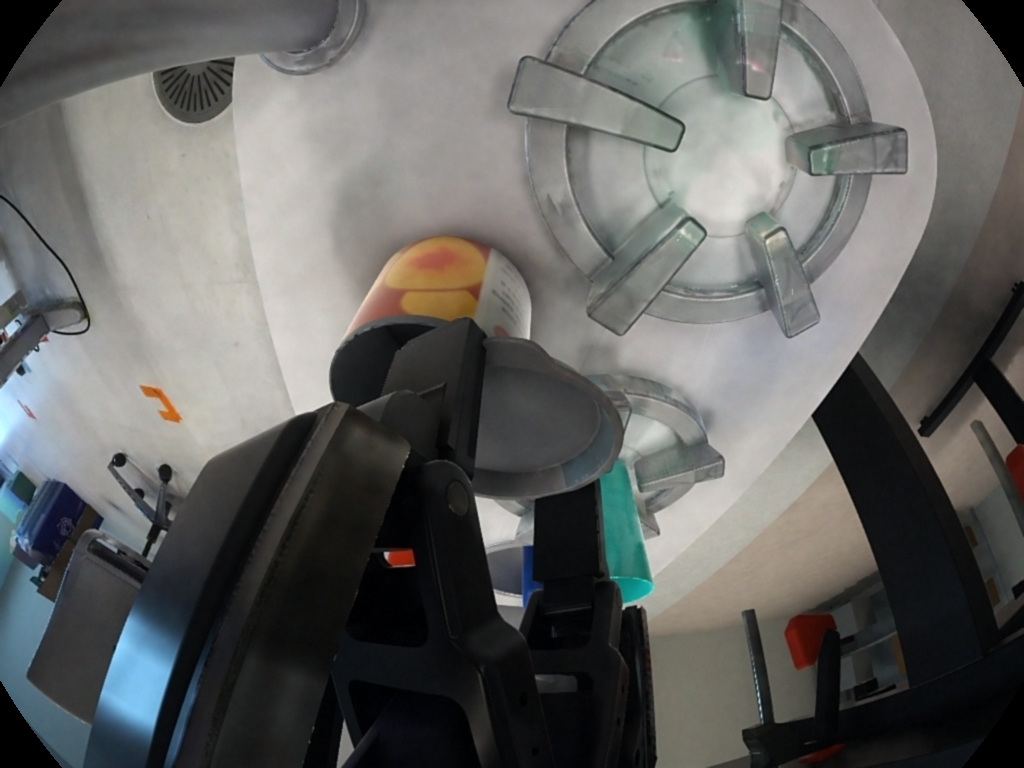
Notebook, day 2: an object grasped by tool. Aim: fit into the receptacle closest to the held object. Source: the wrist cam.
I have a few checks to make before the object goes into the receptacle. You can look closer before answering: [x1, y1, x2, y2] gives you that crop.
[150, 138, 780, 768]
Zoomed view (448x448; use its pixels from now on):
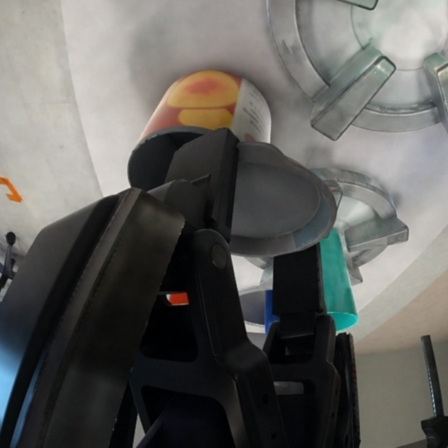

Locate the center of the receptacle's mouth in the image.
(194, 189)

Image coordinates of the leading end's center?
(252, 200)

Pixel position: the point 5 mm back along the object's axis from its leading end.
(251, 210)

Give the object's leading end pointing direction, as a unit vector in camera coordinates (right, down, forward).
[0.06, -0.73, 0.68]

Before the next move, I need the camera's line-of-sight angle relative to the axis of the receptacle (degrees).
48.2

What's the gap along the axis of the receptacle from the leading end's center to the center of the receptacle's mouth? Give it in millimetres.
6.4 mm

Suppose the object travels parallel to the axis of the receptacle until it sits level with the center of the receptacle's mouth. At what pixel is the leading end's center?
(253, 188)

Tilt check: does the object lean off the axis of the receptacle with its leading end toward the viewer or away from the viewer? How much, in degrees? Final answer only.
3.9 deg toward

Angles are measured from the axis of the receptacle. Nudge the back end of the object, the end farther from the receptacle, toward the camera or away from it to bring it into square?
Toward the camera

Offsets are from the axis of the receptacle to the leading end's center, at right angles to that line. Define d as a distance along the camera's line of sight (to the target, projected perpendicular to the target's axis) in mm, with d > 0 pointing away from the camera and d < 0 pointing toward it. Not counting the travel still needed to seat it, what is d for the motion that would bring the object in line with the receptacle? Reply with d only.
7.4

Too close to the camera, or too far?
Too close.

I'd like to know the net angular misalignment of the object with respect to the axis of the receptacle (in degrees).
3.9
